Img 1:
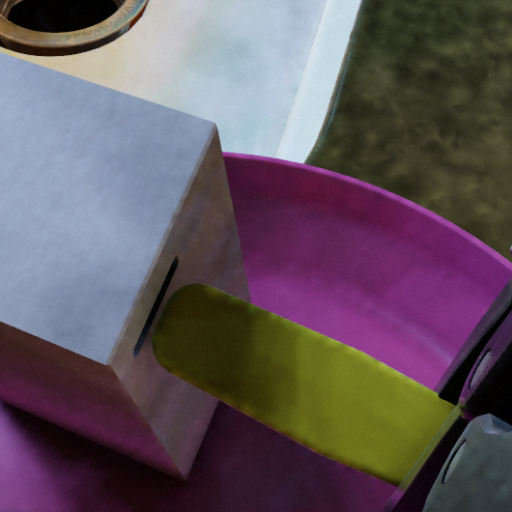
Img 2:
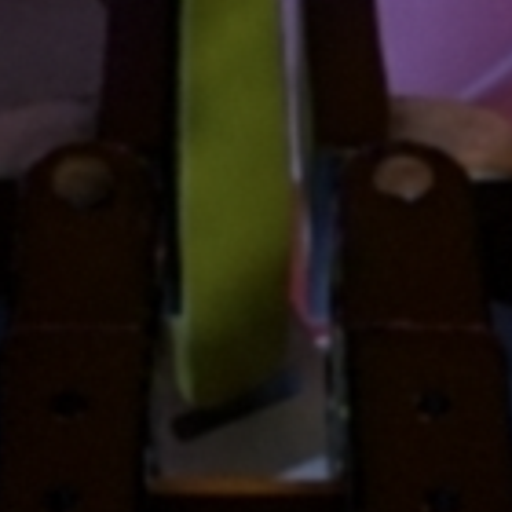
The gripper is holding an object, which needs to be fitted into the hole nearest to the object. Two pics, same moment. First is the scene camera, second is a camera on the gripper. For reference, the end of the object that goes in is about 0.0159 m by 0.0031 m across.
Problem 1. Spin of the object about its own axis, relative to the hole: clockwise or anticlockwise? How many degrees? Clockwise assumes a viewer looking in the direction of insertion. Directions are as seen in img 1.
8.1° anticlockwise

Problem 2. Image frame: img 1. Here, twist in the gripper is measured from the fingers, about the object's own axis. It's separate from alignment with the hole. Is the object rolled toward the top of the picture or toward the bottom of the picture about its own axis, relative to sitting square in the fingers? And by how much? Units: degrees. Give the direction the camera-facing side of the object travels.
33.8° down

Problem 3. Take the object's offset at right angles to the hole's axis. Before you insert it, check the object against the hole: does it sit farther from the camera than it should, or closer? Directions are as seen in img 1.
Farther

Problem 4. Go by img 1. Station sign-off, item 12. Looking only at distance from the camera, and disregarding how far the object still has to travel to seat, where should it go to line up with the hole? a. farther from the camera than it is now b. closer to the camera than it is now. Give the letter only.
b

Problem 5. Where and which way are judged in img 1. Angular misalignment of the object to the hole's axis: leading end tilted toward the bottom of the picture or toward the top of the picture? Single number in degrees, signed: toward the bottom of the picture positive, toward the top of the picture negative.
-4.9

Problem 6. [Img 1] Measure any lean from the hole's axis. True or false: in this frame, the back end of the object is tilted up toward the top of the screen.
False

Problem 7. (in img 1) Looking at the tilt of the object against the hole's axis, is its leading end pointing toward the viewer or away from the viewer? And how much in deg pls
4.7° toward

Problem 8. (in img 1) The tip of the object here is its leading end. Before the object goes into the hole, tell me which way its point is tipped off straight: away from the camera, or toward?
Toward
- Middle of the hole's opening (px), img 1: [156, 306]
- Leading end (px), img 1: [160, 314]
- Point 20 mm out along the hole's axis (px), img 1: [281, 355]
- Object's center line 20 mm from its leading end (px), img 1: [282, 374]
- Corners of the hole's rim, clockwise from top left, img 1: [176, 253], [179, 261], [135, 359], [132, 352]
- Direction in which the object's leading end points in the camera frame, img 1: [-0.88, -0.40, 0.26]
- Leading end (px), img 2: [234, 390]
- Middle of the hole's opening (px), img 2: [236, 406]
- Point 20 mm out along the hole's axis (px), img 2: [232, 304]
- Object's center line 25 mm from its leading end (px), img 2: [232, 240]
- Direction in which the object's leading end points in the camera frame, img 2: [0.05, 0.76, 0.64]
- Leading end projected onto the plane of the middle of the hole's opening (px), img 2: [234, 393]
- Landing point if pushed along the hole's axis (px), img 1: [156, 312]

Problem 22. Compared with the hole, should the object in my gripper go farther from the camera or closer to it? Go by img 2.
It should go closer to the camera.
